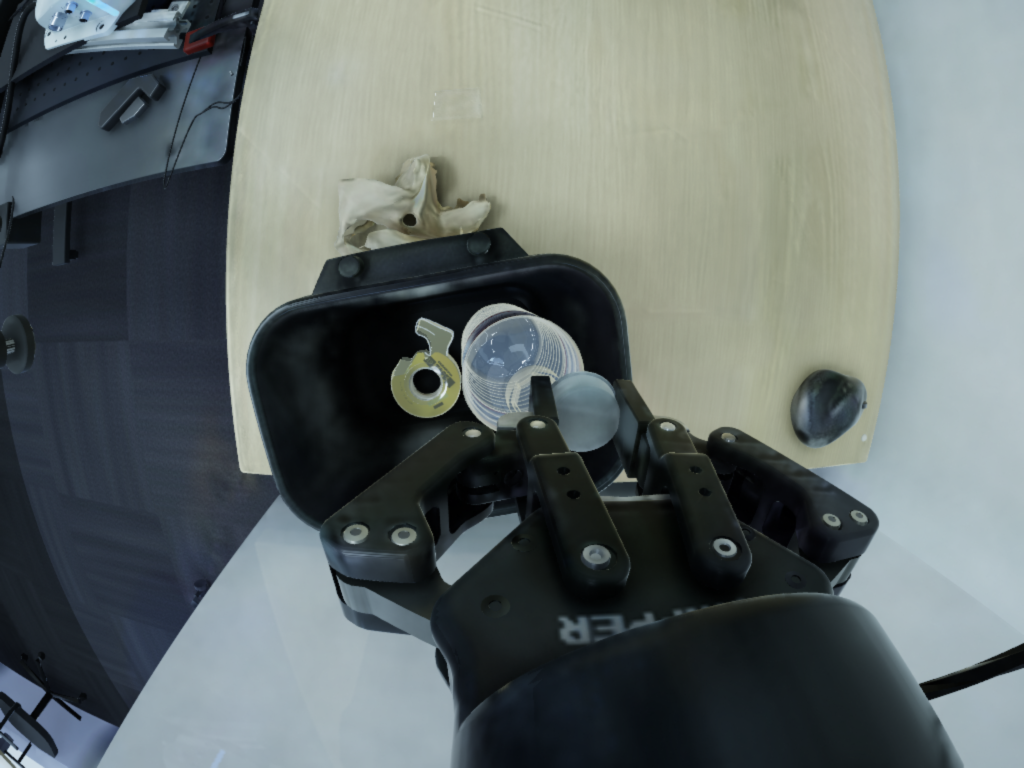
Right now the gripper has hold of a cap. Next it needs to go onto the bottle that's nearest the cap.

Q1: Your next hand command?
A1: Tilt the cap's rear end 6.0° to the right and 10.0° toward the top of the picture, pivoting on its leading end. Shift the cap 1.29 cm to the left and 0.23 cm toward the bottom of the picture. Then push it straight on.

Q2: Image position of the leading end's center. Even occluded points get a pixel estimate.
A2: (580,406)

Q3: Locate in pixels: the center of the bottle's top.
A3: (539,402)

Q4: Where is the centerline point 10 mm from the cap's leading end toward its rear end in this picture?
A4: (583,418)

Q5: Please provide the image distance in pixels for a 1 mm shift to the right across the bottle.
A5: 2.4

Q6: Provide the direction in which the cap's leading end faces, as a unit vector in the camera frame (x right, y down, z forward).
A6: [0.00, -0.39, 0.92]

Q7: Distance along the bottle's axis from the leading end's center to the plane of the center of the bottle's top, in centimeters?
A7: 1.59 cm

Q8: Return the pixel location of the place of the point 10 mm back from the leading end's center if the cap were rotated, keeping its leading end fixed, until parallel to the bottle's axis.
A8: (587,413)

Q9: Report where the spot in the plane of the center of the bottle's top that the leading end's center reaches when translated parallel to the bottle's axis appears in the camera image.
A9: (570,396)
